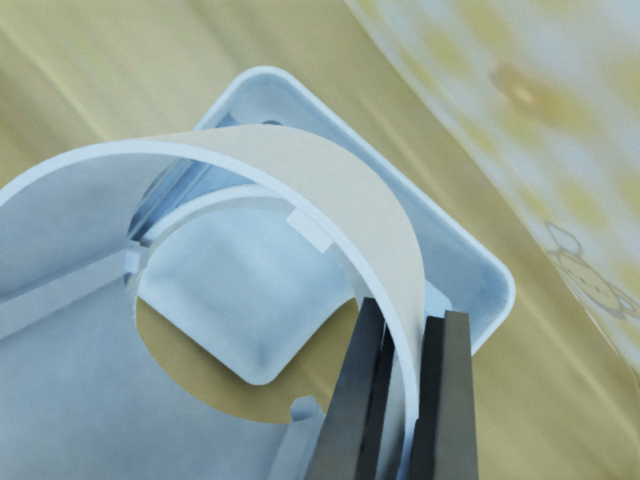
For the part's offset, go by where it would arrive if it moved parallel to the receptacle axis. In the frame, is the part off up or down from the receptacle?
up
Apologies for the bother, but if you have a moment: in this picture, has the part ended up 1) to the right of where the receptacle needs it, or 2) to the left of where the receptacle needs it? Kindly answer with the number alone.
2
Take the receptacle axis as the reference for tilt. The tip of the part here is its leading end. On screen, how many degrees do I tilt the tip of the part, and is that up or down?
6°, down
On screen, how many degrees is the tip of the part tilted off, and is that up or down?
6°, up
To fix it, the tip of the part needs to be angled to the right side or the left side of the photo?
It needs to be angled to the left side.
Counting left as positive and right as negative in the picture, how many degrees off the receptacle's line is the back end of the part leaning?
14°
